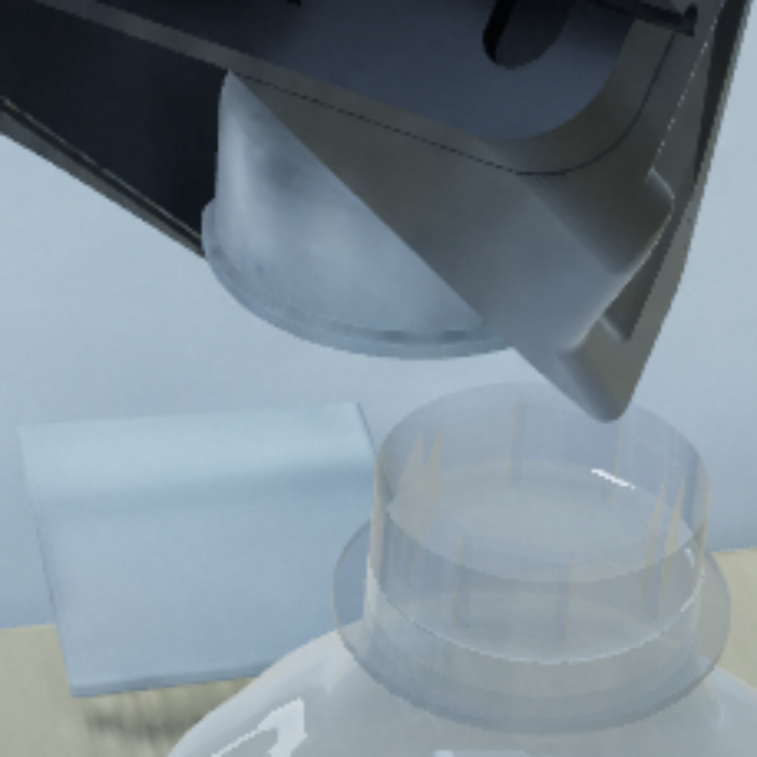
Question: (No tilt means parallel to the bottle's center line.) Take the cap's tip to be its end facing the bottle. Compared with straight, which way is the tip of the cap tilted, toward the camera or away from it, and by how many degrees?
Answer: Away from the camera, 2°
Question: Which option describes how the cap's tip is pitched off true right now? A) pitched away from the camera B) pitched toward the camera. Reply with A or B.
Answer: A
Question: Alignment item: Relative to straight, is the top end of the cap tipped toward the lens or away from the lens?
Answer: The top end is tipped 2° toward the lens.
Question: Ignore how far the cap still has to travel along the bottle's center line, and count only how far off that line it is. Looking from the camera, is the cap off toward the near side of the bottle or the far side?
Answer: Near side
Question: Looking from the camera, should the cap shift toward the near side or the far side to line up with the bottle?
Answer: Far side
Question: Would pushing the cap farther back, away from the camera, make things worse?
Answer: No
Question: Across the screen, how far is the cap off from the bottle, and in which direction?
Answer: 11 mm to the left
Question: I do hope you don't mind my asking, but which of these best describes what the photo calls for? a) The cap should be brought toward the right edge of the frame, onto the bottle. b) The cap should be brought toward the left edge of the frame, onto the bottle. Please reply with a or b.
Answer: a
